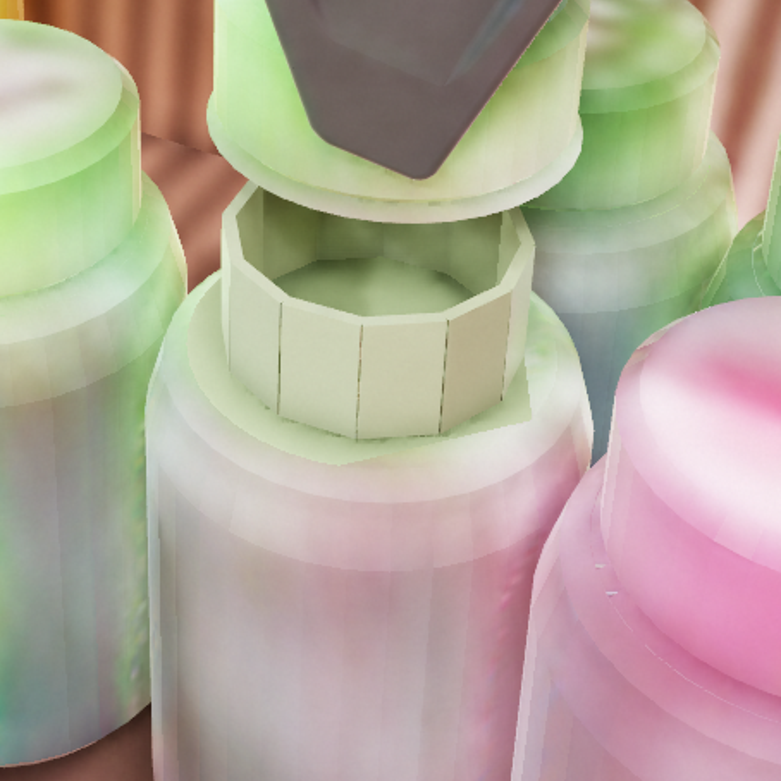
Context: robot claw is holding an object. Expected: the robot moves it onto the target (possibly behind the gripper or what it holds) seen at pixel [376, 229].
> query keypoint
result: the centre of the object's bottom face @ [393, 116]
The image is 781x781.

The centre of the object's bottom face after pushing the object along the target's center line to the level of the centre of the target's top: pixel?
[389, 180]
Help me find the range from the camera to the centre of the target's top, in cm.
19.0 cm
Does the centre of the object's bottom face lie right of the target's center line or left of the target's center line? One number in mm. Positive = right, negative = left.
1.1
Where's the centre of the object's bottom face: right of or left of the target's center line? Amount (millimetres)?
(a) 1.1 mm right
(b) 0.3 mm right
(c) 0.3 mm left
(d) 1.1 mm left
a
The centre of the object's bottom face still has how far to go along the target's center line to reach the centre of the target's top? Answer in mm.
8.0 mm
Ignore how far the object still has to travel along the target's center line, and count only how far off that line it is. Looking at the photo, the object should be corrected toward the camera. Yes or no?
Yes
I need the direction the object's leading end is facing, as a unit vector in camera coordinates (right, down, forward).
[0.00, 0.88, 0.47]
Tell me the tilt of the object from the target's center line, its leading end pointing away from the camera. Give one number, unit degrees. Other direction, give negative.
-0.3
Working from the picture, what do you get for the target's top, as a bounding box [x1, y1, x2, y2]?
[222, 146, 533, 326]
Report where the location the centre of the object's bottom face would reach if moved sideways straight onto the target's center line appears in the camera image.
[380, 163]
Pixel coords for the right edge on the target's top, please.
[534, 239]
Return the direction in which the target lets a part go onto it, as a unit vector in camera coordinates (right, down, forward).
[0.00, 0.88, 0.47]
